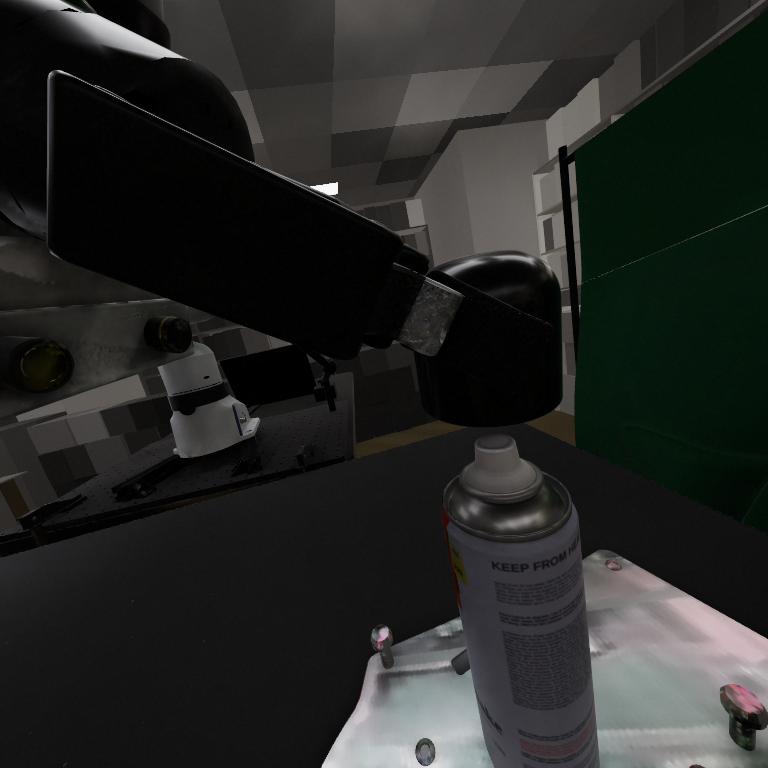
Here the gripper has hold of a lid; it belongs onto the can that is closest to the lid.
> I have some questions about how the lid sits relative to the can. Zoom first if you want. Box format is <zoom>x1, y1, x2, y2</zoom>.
<zoom>390, 280, 690, 580</zoom>
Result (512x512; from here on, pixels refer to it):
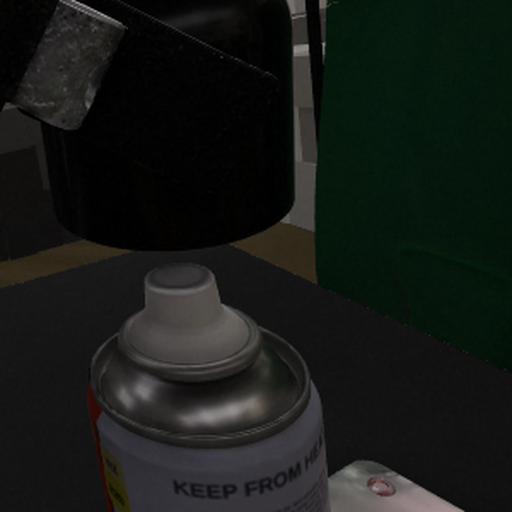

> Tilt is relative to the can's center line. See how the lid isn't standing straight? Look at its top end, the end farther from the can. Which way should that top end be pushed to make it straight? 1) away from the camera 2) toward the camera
1

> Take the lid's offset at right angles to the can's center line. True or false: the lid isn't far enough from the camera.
False

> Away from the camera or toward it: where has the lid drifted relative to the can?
Away from it

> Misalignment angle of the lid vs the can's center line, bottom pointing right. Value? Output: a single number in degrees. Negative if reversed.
-3

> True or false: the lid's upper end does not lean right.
false
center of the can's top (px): (178, 275)
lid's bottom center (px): (165, 194)
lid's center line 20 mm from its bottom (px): (158, 113)
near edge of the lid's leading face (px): (172, 252)
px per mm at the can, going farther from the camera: 1.9
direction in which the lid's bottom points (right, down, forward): [0.19, 0.92, 0.35]
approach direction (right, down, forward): [0.21, 0.96, 0.20]

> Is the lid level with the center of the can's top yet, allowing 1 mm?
no
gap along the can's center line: 18.2 mm
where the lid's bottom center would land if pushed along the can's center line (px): (175, 265)
